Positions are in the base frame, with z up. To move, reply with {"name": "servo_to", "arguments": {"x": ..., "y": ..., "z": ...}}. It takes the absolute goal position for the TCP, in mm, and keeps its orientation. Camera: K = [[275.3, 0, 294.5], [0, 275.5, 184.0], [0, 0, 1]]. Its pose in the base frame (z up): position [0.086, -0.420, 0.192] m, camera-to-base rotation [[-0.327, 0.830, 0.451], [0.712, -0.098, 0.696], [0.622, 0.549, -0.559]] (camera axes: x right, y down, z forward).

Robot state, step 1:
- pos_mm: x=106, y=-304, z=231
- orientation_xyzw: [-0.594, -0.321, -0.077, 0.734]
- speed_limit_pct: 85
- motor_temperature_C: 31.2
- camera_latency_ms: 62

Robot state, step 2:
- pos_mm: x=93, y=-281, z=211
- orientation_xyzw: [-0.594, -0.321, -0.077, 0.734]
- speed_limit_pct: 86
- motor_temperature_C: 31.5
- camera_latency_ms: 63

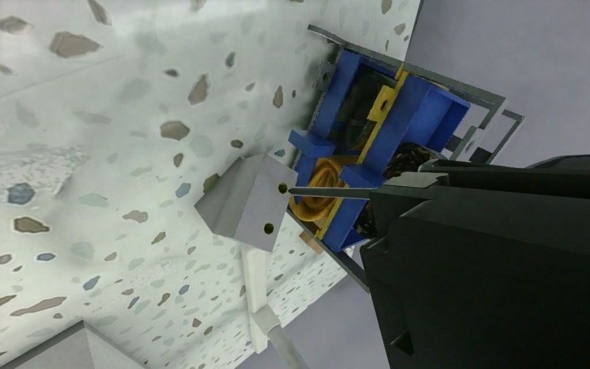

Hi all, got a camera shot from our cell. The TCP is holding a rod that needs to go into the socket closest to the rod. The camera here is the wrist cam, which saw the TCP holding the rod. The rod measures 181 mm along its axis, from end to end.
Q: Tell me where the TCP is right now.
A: x=93, y=-281, z=211
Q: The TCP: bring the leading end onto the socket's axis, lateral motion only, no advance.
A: {"name": "servo_to", "arguments": {"x": 91, "y": -278, "z": 210}}
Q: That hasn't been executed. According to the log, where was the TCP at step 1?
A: x=106, y=-304, z=231
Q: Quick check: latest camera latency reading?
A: 63 ms
